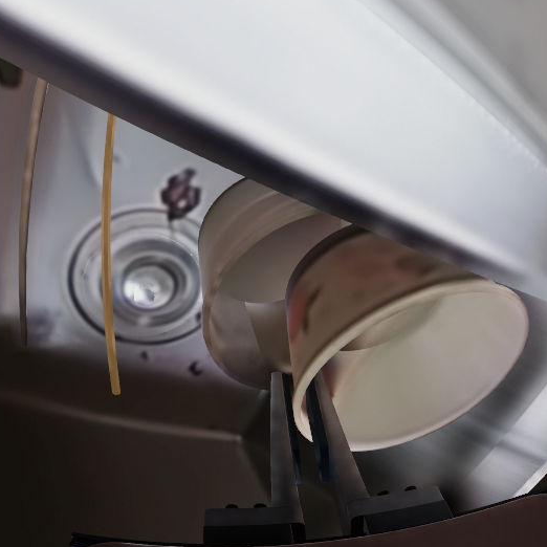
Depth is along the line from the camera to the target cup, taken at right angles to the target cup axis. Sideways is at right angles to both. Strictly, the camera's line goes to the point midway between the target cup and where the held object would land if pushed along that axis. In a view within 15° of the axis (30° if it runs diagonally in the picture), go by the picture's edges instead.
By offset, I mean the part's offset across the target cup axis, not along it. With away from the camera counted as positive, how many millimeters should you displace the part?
3 mm
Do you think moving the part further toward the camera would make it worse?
Yes
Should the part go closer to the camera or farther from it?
Farther
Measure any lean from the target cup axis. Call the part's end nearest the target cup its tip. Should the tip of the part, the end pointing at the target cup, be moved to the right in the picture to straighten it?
No
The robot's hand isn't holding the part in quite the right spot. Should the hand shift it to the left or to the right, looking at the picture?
It should shift it to the left.
